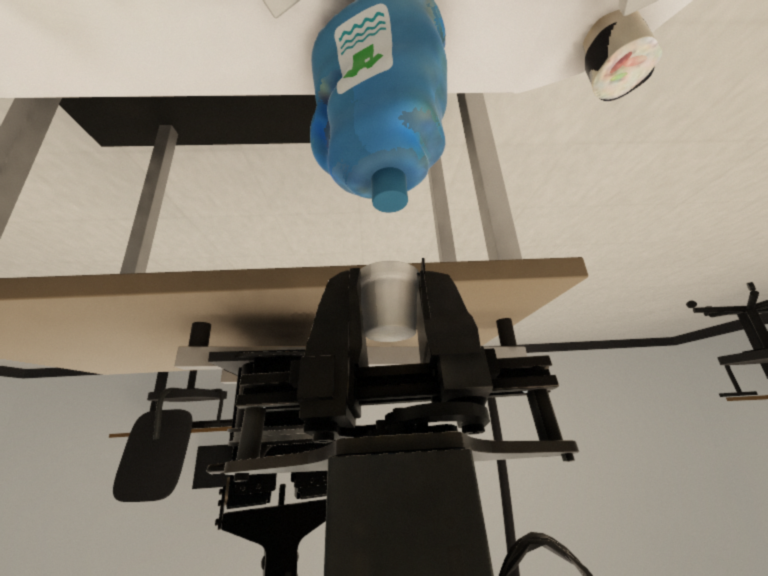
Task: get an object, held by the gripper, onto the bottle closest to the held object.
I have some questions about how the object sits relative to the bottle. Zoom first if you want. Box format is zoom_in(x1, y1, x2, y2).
zoom_in(270, 150, 530, 410)
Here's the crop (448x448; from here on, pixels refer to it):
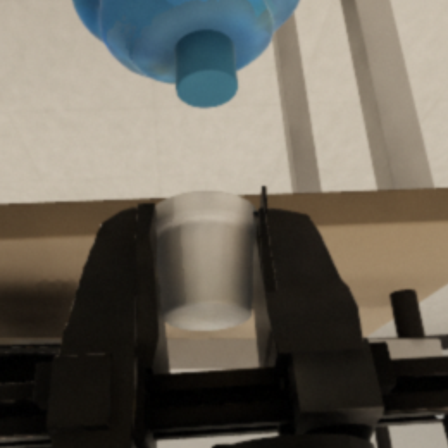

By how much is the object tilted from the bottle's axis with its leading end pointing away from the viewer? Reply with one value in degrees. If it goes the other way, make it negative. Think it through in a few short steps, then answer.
Leading end at x=202, y=217
20 mm back along its center line: x=206, y=300
If it were straight, that would be at x=208, y=302
The difference has a component of 2.0 px toward the viewer
At about 1.21 px/mm, that's 2.0 / 1.21 = 1.7 mm
Its back end leans asin(1.7 / 20) = 5° that way, so its leading end points away from the viewer
Final answer: 5

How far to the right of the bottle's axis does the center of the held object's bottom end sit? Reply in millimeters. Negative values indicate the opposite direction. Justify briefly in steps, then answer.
Leading end at x=202, y=217, bottle at x=207, y=91
Gap along the axis ≈ 33.3 mm
Pushed straight on, it lands at x=195, y=95
Its miss has a component of 12.5 px to the left
Scale that way ≈ 4.02 px/mm
Offset = 12.5 / 4.02 = 3.1 mm
Final answer: -3.1
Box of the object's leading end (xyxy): [148, 189, 257, 241]
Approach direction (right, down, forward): [-0.06, -0.93, 0.37]
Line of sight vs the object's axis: 62°
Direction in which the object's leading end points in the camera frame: [-0.04, -0.90, 0.44]
